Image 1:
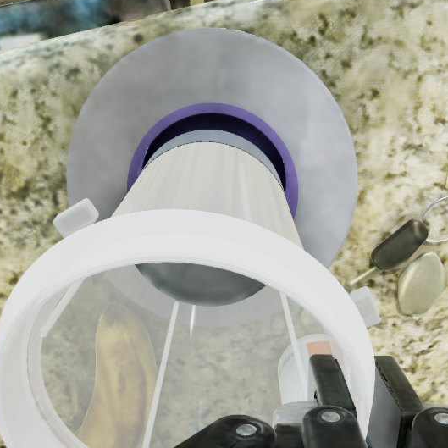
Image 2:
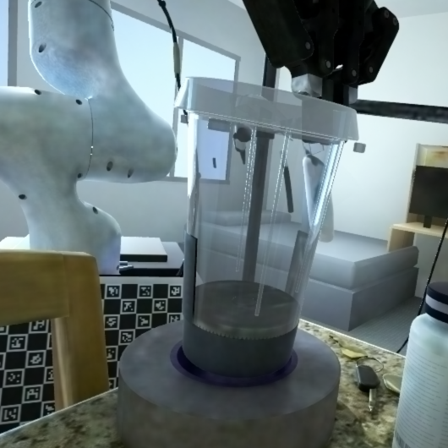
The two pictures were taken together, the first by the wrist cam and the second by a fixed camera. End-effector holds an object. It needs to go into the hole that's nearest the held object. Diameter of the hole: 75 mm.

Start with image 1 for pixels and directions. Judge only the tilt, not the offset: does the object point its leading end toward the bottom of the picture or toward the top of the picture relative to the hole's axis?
Up
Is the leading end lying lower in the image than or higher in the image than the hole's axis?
Lower
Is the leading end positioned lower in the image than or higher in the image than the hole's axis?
Lower
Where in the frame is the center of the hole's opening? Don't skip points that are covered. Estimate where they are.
[212, 196]
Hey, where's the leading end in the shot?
[210, 206]
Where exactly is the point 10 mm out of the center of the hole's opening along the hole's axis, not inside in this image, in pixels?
[212, 202]
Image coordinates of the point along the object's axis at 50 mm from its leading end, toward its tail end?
[205, 250]
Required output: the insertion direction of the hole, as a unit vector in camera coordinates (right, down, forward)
[-0.01, -0.52, 0.85]
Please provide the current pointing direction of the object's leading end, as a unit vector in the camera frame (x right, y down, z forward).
[0.01, -0.60, 0.80]
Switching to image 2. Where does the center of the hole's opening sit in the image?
[235, 353]
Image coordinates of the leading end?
[237, 347]
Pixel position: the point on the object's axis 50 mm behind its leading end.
[247, 275]
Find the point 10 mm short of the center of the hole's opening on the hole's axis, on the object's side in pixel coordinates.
[237, 339]
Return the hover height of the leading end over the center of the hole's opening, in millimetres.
6.2 mm
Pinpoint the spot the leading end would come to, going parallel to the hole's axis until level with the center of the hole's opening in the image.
[237, 355]
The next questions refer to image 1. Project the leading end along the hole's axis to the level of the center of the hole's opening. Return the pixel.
[211, 202]
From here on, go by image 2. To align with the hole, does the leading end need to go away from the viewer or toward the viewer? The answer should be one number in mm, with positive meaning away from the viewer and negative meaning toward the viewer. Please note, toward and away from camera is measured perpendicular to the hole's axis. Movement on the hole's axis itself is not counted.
2.9
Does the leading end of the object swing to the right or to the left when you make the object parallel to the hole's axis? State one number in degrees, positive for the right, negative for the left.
2
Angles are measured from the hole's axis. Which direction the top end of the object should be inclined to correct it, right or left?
It should be inclined to the left.
